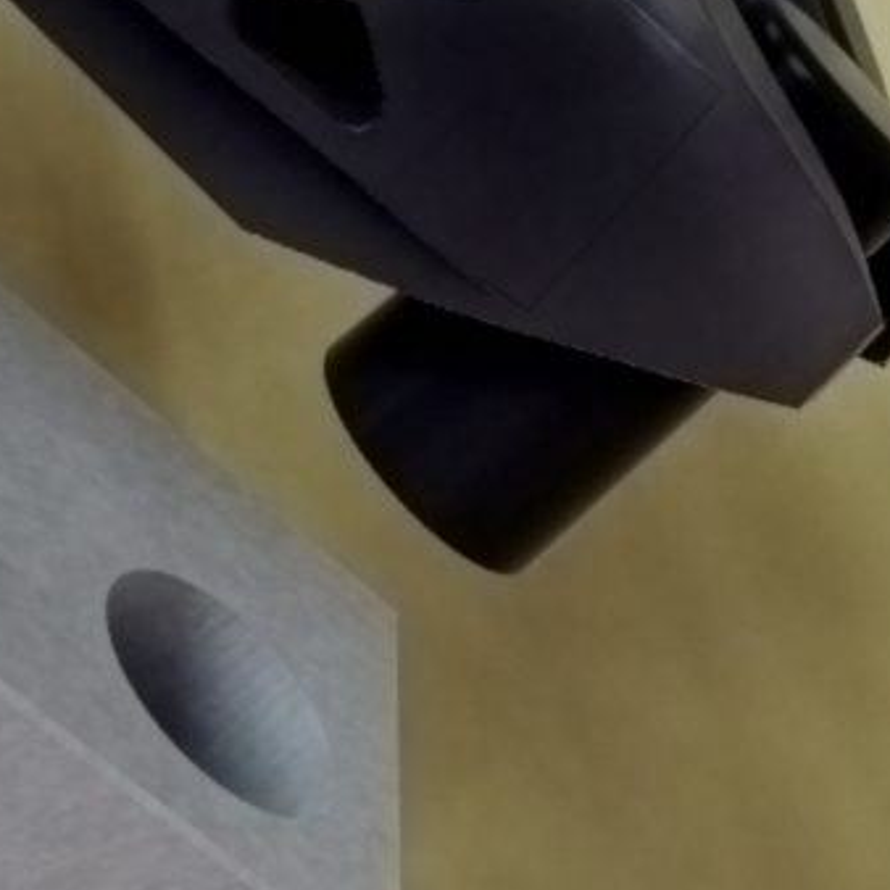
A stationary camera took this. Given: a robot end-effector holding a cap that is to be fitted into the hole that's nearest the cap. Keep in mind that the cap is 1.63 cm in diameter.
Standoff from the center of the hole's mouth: 18 mm
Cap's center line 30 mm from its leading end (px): (848,92)
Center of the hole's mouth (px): (223,691)
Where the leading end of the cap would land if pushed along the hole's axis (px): (200,665)
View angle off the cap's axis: 71°
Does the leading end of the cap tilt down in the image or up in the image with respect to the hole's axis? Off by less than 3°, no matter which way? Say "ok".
ok
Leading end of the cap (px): (427,458)
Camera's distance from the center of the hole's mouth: 14.4 cm
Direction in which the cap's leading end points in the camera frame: [-0.71, 0.63, 0.30]
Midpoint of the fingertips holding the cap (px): (881,341)
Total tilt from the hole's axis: 1°
